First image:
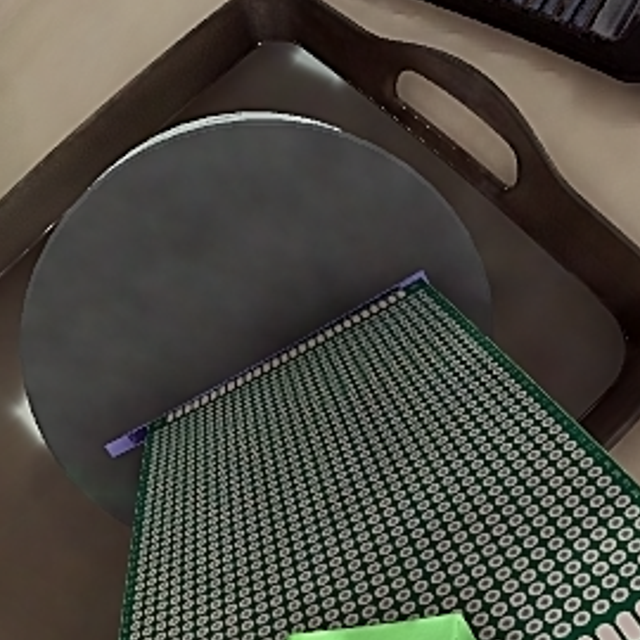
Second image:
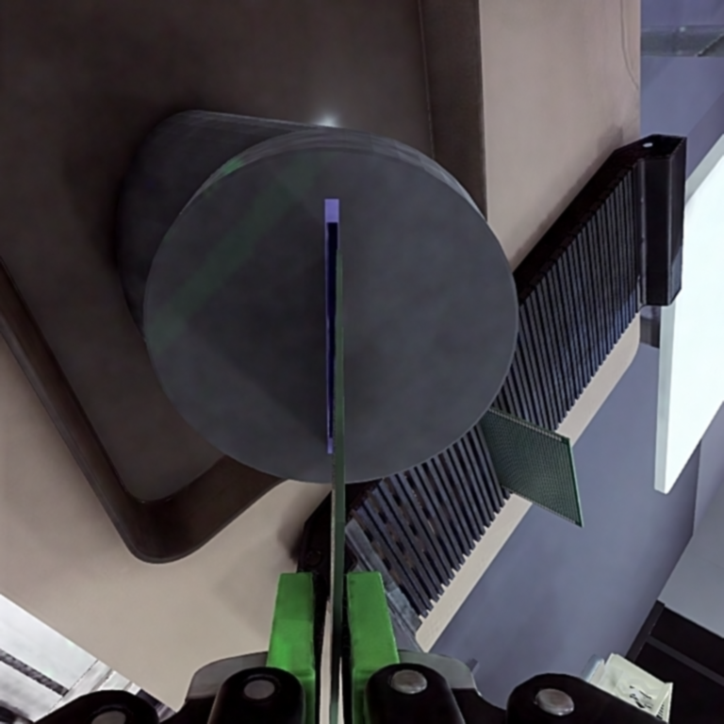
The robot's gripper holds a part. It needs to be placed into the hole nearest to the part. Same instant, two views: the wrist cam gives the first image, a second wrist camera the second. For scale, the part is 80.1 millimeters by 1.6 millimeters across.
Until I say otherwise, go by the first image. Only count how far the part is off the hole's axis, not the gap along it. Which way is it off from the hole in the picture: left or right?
Right
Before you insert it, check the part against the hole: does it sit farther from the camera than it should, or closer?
Closer
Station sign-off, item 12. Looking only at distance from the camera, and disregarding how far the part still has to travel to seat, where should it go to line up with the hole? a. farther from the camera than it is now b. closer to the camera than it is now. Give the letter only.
a
